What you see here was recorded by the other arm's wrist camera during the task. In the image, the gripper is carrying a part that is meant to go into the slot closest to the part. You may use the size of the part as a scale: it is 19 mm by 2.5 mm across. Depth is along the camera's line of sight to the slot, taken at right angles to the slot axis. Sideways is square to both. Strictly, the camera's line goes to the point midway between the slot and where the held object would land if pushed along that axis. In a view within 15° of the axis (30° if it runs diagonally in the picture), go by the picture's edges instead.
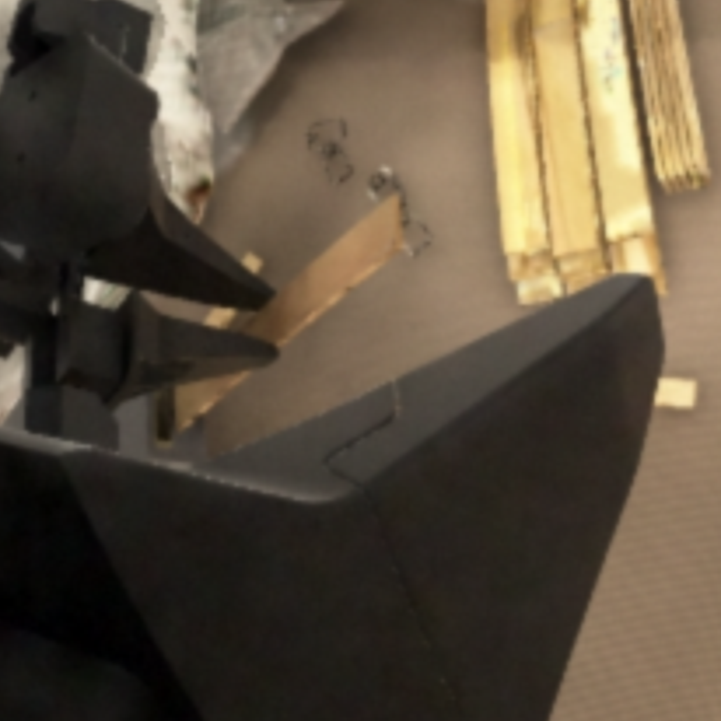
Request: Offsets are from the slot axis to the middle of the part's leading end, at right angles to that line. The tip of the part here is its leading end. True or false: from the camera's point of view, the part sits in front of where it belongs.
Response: False
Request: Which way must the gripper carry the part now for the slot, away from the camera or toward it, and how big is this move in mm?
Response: Toward the camera, 5.1 mm.
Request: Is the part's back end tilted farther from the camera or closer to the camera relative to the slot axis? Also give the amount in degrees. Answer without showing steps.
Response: 1° farther
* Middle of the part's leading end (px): [177, 410]
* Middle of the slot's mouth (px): [162, 413]
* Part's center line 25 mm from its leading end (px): [200, 389]
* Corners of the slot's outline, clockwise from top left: [154, 386], [168, 388], [170, 441], [156, 439]
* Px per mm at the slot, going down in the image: 2.4
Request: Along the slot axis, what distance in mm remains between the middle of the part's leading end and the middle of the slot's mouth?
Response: Unclear from this far: probably 0 to 39 mm. A closer look would help.
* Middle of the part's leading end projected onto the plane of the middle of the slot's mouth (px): [174, 413]
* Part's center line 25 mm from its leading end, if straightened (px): [200, 389]
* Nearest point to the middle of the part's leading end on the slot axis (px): [165, 411]
